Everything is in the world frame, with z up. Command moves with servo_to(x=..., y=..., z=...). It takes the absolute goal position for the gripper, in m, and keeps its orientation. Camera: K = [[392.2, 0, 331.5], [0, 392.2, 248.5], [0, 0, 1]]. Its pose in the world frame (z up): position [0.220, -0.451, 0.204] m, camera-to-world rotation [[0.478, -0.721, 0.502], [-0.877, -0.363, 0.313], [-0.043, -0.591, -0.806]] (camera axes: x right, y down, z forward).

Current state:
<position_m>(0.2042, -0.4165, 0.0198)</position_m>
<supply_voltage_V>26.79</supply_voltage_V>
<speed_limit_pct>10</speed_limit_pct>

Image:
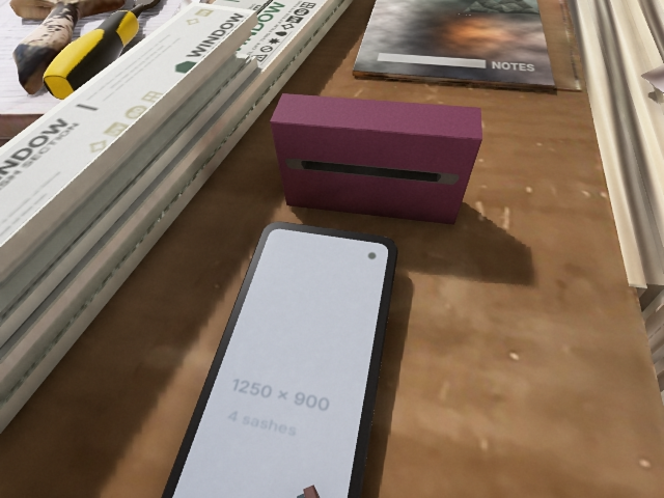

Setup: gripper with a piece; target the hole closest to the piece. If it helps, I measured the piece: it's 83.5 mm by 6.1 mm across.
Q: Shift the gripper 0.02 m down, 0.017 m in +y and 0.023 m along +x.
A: servo_to(x=0.2272, y=-0.3995, z=-0.0002)
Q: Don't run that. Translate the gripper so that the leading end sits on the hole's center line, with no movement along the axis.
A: servo_to(x=0.2098, y=-0.4340, z=0.0430)
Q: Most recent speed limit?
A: 10%
